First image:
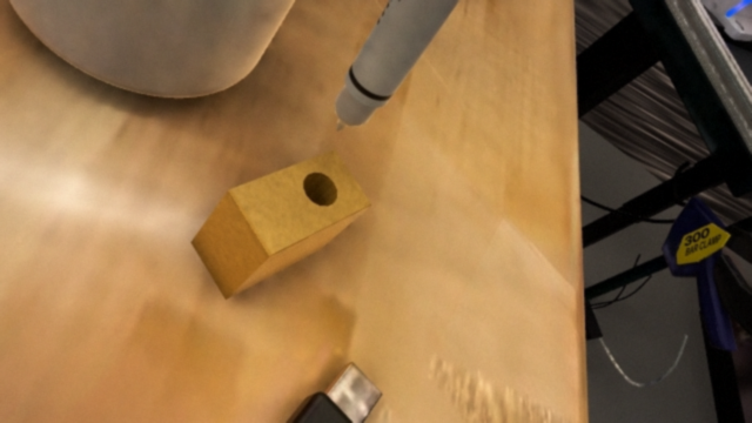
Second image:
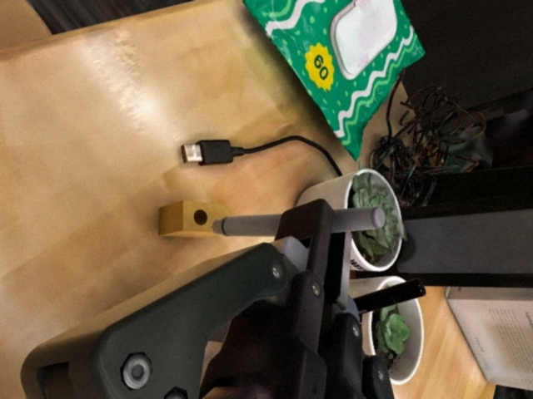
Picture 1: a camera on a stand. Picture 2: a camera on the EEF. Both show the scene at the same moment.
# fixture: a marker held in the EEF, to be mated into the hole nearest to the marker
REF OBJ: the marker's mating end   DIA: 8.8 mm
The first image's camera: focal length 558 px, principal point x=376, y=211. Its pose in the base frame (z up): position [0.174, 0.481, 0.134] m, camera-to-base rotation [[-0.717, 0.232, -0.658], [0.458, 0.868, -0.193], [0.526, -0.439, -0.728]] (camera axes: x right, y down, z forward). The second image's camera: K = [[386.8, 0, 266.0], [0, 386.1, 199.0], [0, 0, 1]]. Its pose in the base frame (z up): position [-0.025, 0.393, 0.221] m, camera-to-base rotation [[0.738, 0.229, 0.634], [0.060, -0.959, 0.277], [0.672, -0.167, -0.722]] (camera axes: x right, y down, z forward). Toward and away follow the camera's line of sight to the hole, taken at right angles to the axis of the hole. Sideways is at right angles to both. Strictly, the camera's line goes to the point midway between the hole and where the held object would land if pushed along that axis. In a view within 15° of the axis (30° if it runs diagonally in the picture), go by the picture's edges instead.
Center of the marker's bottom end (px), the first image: x=338, y=129
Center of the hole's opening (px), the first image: x=320, y=189
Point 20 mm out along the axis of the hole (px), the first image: x=362, y=146
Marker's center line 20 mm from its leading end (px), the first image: x=378, y=71
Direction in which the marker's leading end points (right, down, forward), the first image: [-0.46, 0.50, 0.74]
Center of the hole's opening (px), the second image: x=200, y=217
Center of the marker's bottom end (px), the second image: x=210, y=227
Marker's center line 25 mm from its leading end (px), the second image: x=239, y=225
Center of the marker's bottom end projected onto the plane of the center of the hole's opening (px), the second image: x=196, y=230
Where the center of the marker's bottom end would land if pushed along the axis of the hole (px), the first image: x=311, y=160
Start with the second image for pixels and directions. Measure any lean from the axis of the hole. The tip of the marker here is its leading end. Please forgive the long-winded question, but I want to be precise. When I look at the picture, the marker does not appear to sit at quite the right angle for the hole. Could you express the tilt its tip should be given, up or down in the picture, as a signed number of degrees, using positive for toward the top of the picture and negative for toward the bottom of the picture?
-5.0°
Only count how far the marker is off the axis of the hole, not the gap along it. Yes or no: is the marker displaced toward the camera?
Yes
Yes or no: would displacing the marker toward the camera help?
No
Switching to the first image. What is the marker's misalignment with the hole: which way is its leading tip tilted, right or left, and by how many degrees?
Right, 5.0 degrees
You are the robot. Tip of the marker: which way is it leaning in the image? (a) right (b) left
a
